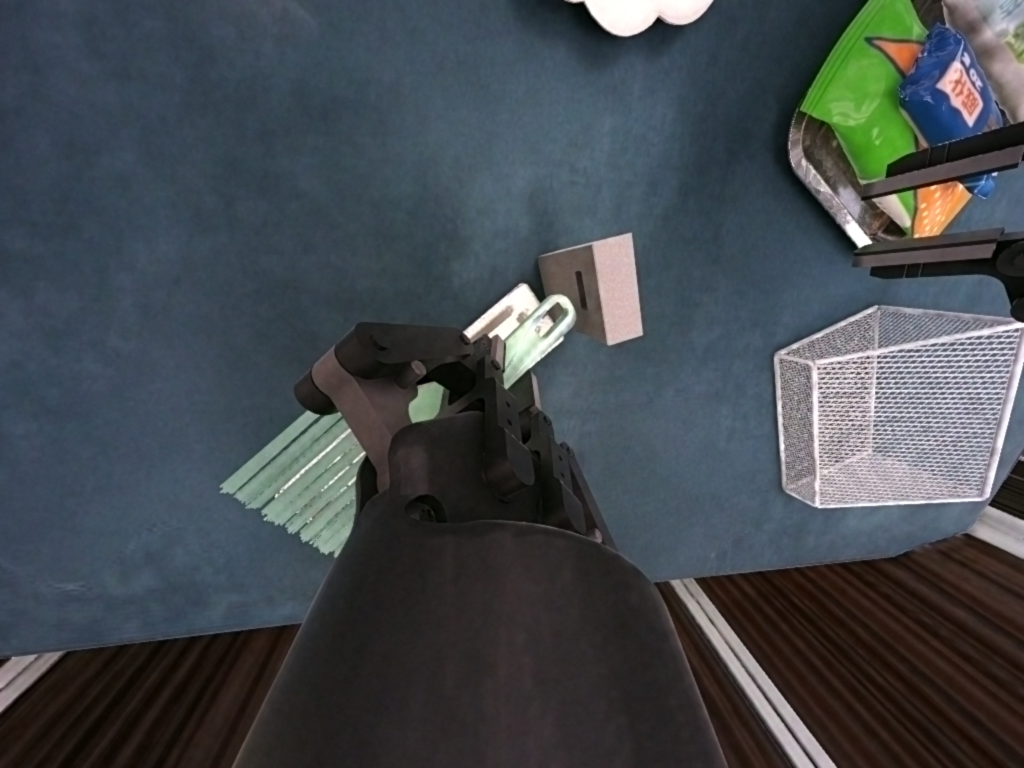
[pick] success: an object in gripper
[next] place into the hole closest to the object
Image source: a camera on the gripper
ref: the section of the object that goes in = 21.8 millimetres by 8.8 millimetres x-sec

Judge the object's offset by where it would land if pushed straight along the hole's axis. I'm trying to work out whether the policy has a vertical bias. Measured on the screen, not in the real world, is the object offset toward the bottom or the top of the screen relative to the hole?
Bottom

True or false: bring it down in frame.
False

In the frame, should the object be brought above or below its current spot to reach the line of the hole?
Above

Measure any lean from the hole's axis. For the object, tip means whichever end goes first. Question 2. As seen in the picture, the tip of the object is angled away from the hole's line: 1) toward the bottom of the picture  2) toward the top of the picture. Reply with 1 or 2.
2

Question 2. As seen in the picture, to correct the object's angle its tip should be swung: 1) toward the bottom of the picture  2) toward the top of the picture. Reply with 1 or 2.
1

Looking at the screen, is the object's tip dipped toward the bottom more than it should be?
No
